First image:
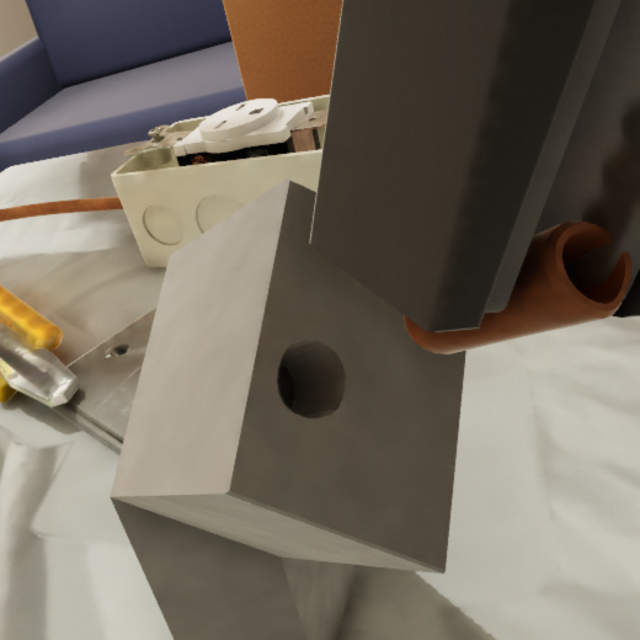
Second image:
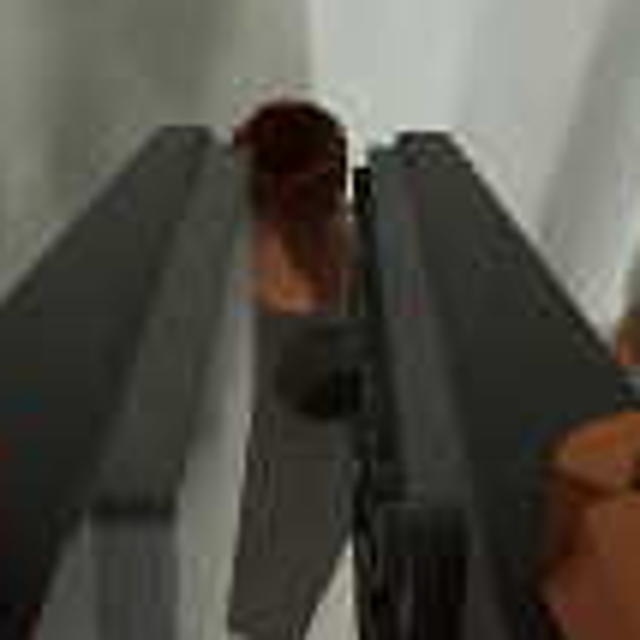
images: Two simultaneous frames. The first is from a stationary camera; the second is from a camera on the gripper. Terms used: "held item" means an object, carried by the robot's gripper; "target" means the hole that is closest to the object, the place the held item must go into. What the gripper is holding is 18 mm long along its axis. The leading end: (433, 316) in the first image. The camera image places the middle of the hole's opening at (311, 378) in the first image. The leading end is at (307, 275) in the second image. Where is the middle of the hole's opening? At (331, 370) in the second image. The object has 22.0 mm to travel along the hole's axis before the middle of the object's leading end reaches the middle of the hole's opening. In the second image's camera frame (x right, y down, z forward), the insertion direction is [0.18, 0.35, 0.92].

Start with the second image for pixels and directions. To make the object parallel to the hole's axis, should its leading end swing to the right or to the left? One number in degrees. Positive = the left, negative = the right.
-7
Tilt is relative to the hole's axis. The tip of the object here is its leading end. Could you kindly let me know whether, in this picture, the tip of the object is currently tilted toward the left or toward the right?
The tip is tilted toward the left.
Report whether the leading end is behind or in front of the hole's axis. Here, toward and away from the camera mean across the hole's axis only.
in front
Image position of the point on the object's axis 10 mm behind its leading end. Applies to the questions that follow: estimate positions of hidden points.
(297, 203)
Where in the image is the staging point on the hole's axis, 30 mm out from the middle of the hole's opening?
(262, 190)
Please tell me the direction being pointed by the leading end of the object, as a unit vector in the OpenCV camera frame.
[0.06, 0.36, 0.93]
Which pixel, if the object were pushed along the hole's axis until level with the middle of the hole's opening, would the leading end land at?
(351, 396)
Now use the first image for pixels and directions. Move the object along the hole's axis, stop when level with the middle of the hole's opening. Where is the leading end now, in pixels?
(294, 357)
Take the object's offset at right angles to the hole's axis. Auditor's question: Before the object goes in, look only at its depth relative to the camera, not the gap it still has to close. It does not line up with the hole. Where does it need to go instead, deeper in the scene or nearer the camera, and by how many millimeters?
Deeper in the scene, 1.5 mm
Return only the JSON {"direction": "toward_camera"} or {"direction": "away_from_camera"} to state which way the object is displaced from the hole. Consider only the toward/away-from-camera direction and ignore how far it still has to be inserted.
{"direction": "toward_camera"}
